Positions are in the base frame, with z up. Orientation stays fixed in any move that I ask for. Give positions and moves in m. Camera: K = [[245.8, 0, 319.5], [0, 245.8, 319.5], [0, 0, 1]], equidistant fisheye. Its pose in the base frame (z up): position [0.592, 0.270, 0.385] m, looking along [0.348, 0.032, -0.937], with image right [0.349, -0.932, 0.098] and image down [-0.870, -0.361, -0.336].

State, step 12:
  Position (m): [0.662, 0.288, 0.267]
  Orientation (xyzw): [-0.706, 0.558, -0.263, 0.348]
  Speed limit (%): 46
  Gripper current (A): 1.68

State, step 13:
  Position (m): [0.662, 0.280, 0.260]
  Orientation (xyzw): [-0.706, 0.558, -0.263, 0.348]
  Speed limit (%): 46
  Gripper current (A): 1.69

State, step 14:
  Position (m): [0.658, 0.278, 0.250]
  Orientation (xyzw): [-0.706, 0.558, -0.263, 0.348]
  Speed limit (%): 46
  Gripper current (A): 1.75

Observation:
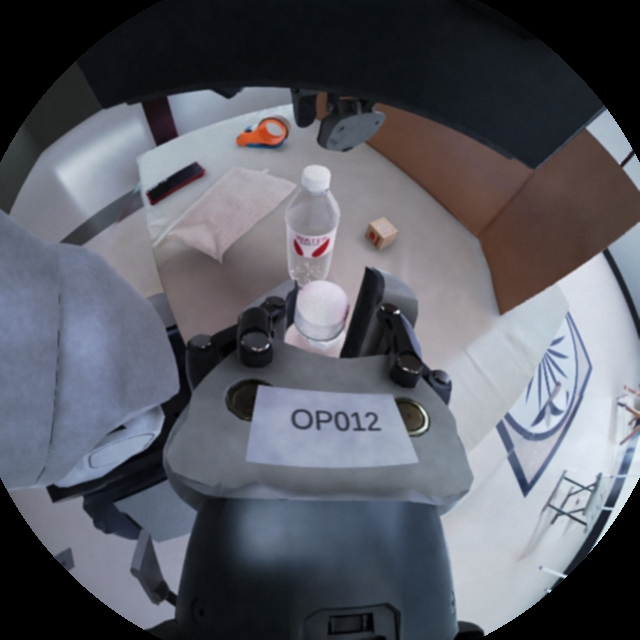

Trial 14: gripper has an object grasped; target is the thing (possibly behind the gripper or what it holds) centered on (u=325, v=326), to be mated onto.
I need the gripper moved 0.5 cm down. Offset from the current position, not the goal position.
[0.000, 0.000, -0.005]
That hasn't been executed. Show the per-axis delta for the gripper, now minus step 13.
[-0.004, -0.002, -0.010]
